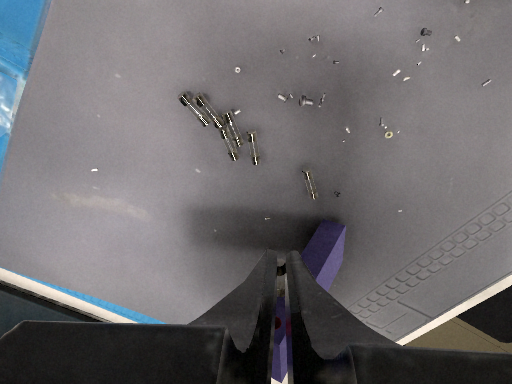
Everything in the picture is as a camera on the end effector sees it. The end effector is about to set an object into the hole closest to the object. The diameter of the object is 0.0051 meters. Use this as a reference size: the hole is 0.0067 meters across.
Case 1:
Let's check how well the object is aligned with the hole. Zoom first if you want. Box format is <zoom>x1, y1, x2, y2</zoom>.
<zoom>210, 230, 330, 350</zoom>
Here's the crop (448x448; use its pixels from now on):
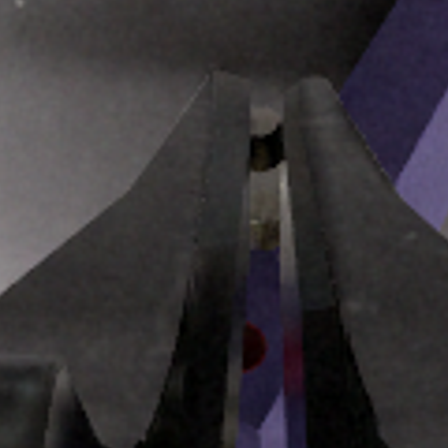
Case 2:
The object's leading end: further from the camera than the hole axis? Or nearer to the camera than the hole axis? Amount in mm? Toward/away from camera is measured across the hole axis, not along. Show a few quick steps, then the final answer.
Leading end at (263, 236), hole at (236, 346)
Gap along the axis ≈ 14.0 mm
Pushed straight in, it lands at (266, 309)
Its miss has a component of 36.3 px further from the camera
Scale that way ≈ 7.07 px/mm
Offset = 36.3 / 7.07 = 5.1 mm
So: further, 5.1 mm
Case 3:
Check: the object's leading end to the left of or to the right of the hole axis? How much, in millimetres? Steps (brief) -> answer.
Leading end at (263, 236), hole at (236, 346)
Gap along the axis ≈ 14.0 mm
Pushed straight in, it lands at (266, 309)
Its miss has a component of 31.9 px to the right
Scale that way ≈ 8.14 px/mm
Offset = 31.9 / 8.14 = 3.9 mm
So: right, 3.9 mm
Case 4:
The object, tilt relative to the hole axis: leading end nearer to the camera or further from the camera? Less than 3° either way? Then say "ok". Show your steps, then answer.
If it were straight, the object would be seen about 39° from end-on
It's seen about 38° from end-on
Its rear end leans 39 - 38 = 1° nearer to the camera, so its leading end points further from the camera
So: ok
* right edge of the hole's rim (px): (264, 345)
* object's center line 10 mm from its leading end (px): (261, 179)
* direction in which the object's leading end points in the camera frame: [0.07, 0.81, 0.58]
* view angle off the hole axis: 34°
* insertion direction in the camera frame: [0.07, 0.82, 0.57]
